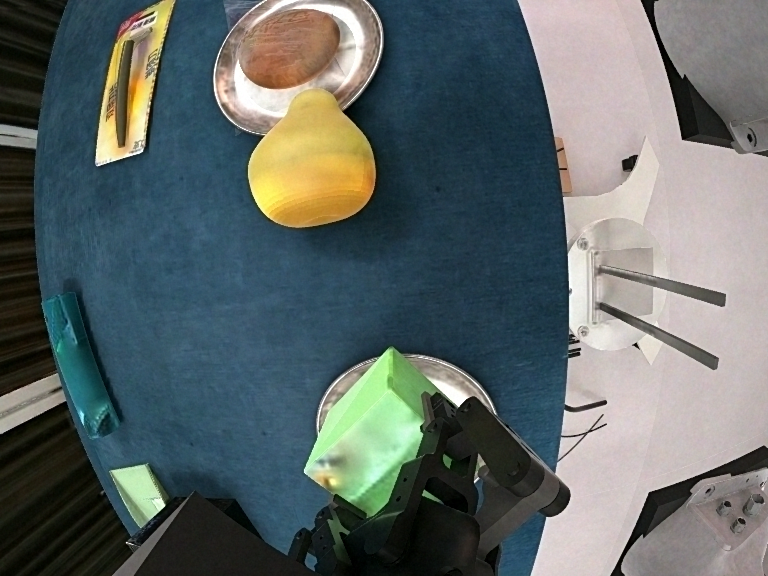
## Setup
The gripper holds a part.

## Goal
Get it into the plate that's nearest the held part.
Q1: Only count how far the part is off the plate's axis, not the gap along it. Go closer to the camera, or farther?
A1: Farther.

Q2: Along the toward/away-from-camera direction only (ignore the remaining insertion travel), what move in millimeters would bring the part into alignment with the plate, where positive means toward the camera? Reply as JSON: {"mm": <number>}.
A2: {"mm": -28}

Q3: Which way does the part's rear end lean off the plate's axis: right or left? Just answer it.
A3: Right

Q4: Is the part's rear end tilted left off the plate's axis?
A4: No
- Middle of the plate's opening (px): (406, 440)
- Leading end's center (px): (394, 411)
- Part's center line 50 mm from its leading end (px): (395, 453)
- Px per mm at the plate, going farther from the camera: 1.1
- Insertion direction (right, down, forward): [0.15, -0.15, 0.98]
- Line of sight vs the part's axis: 29.0 degrees
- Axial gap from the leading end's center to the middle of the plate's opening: 7 mm
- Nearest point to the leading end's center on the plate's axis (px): (405, 445)
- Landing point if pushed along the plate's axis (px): (395, 406)
